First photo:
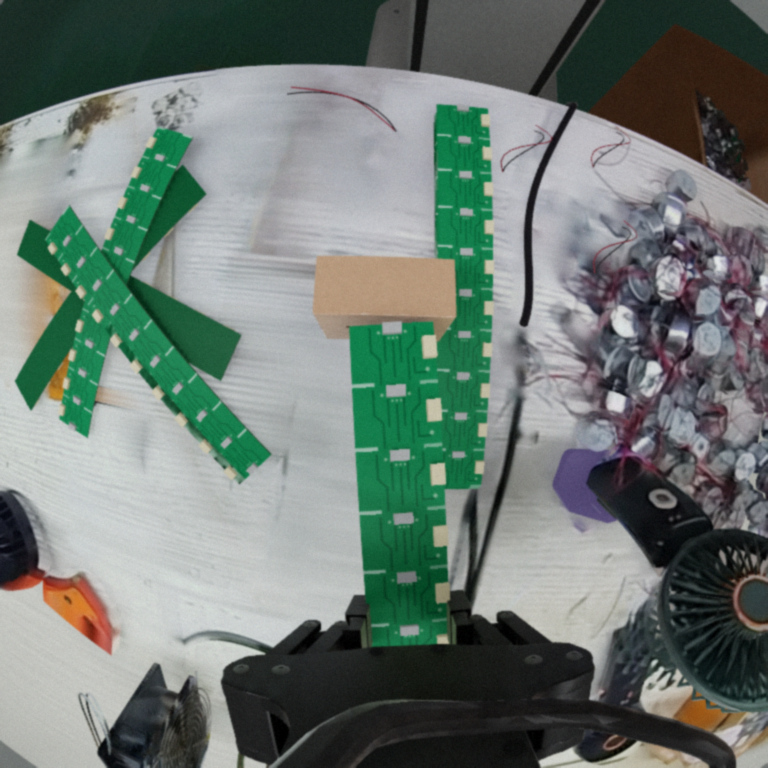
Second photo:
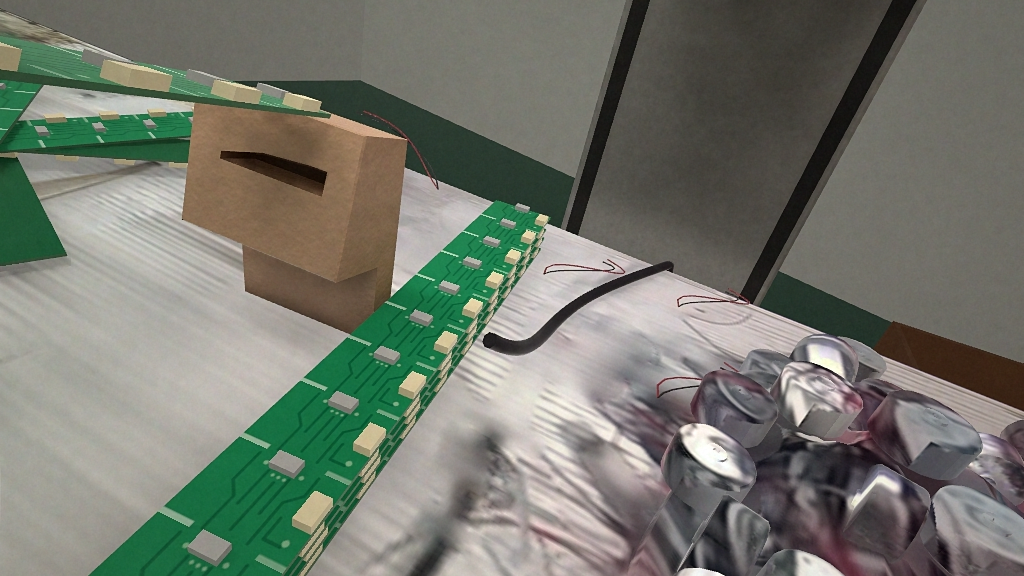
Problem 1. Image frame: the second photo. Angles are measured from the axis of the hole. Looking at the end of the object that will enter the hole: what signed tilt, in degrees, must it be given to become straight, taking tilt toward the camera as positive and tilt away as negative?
5°
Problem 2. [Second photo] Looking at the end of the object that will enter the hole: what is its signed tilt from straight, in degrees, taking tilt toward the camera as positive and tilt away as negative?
-5°
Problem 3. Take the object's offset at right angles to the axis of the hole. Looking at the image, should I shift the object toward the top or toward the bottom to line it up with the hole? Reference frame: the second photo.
Shift it toward the bottom of the image.
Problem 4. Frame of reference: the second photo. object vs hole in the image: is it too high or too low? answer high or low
high
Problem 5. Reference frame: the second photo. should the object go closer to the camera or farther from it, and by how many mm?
farther from the camera, 5.5 mm
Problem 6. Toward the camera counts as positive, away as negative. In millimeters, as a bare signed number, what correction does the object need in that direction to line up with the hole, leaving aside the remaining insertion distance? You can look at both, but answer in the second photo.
-5.5
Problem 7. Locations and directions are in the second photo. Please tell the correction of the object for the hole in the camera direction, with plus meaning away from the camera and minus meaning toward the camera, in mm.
+5.5 mm
